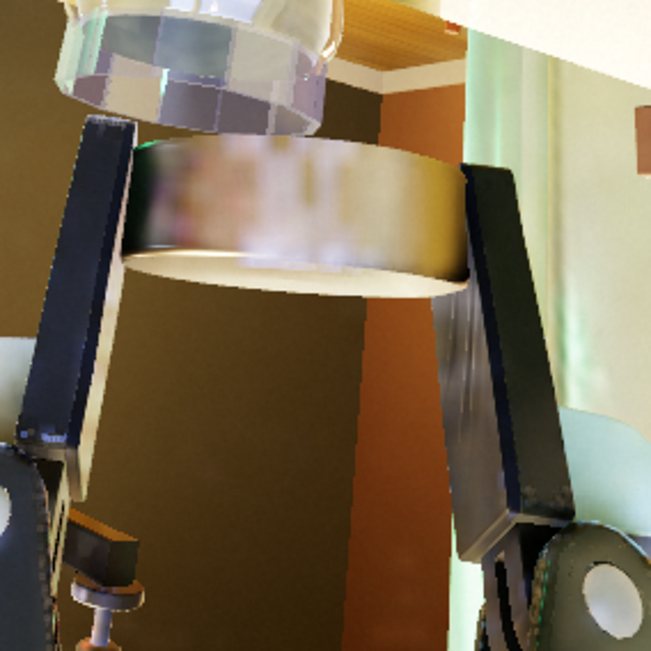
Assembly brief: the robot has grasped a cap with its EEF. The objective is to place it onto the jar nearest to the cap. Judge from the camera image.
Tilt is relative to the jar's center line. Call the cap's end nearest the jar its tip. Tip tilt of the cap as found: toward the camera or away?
As found, the tip is tilted 4° away from the camera.
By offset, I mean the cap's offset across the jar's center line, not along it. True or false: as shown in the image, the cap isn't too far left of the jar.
True
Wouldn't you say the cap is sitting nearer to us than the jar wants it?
Yes
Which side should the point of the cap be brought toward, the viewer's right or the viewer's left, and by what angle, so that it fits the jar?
The viewer's right, 4°
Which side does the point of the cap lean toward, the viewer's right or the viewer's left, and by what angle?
The viewer's left, 4°
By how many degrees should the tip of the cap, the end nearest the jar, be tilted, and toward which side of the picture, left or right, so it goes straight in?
4° to the right
